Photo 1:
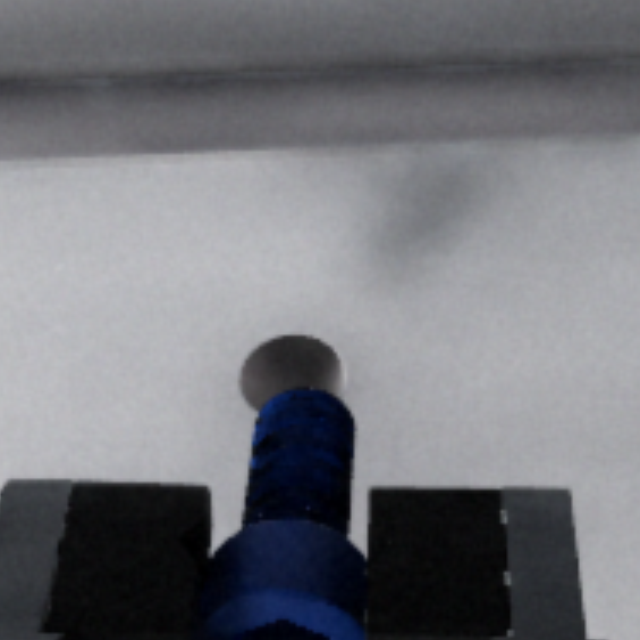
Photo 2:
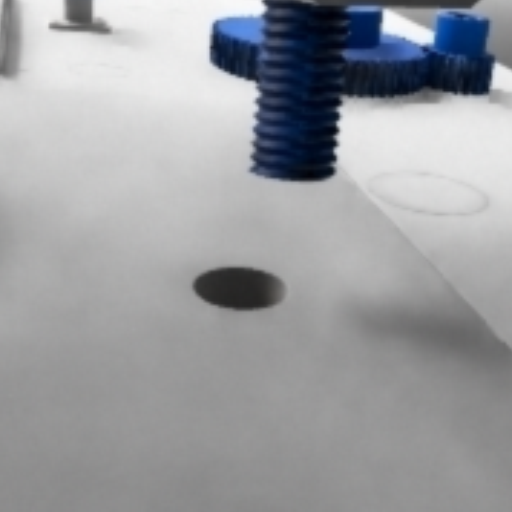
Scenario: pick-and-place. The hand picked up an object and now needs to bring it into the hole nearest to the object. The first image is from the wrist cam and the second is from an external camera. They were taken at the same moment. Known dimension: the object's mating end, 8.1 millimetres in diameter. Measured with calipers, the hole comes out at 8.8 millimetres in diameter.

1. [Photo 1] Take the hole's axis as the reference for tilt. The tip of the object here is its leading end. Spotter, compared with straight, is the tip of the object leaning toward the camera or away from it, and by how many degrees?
Away from the camera, 2°
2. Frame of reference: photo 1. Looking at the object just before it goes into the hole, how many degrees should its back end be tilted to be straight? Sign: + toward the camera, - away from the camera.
-2°
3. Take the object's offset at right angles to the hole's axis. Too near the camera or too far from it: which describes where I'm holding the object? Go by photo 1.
Too near the camera.
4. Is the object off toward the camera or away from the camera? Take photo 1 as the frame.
toward the camera
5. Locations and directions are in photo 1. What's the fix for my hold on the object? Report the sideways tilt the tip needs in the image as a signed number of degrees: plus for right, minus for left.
-7°
